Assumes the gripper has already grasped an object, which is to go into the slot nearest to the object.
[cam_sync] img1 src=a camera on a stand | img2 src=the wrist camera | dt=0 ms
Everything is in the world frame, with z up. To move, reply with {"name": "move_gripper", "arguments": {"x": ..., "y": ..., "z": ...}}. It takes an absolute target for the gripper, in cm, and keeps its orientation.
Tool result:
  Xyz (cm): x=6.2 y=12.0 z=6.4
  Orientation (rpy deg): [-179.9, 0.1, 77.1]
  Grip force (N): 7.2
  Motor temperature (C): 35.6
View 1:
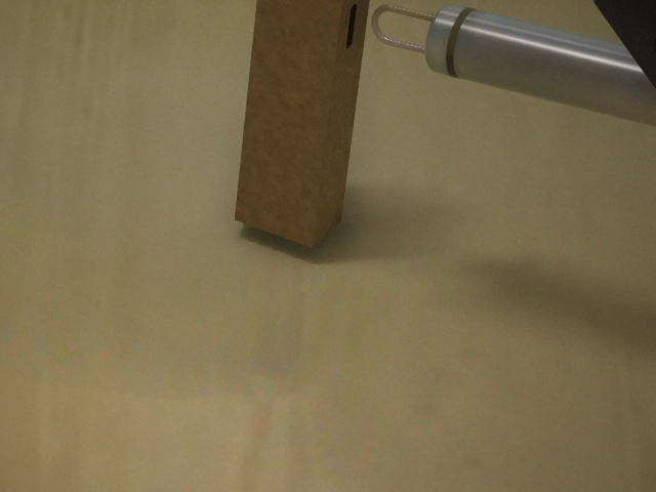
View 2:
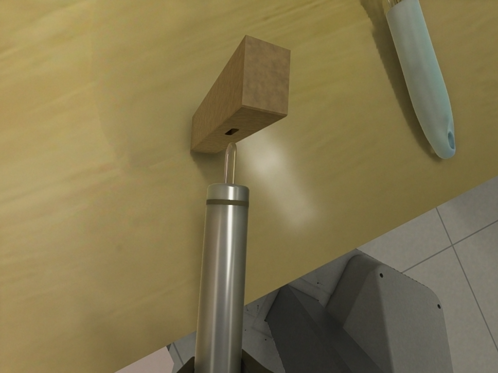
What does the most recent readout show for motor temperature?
35.6 C
